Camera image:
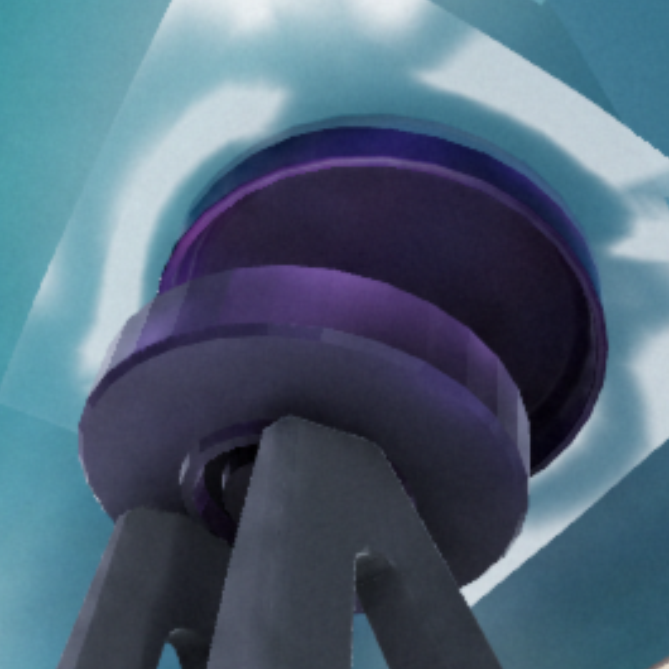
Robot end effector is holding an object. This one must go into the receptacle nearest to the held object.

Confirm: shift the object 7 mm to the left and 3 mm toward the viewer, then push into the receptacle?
Not yet. That move goes the wrong way. Swing the object's rear end 5 degrees toward the viewer, pivoting on its leading end. Move the object 7 mm to the right and 3 mm toward the viewer. Then slide it straight in.
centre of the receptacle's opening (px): (377, 361)
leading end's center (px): (311, 425)
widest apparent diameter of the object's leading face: 423 px
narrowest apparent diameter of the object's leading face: 283 px
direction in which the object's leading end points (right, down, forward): [0.18, -0.80, 0.57]
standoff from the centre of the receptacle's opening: 12 mm
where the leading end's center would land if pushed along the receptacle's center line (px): (323, 366)
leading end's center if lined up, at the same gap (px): (368, 420)
